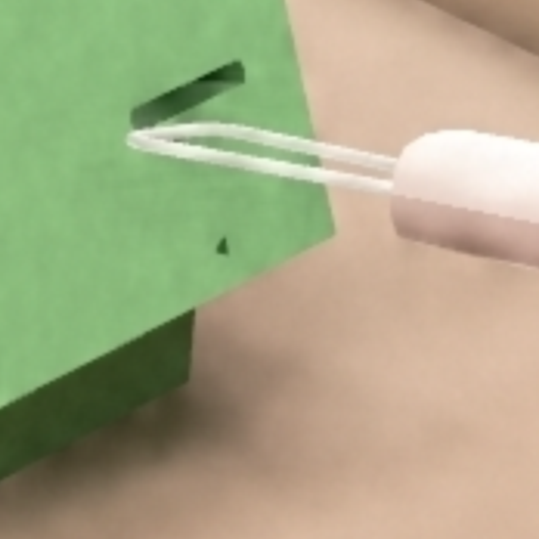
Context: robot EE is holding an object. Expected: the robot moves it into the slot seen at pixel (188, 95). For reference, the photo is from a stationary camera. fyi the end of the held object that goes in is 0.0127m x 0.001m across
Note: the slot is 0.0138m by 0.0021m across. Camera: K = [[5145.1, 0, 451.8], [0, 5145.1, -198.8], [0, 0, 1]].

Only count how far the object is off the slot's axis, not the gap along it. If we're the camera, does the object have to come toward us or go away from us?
away from us
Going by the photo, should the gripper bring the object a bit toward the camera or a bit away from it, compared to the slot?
A bit away from the camera, 4 mm.
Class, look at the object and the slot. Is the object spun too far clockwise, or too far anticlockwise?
clockwise
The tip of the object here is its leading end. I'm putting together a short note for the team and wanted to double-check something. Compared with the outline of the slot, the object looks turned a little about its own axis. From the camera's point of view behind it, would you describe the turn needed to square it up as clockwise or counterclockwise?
Counterclockwise
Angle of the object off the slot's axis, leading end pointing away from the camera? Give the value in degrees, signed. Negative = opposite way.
-5
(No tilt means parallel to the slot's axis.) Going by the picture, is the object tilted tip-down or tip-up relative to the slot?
tip-up
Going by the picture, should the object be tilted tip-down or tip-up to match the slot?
tip-down
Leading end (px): (162, 131)
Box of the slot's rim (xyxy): [128, 57, 247, 135]
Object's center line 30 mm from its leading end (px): (454, 192)
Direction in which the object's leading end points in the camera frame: [-0.79, -0.12, 0.61]
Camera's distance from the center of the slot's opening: 42.1 cm
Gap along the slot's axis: 1 mm
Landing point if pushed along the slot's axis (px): (151, 131)
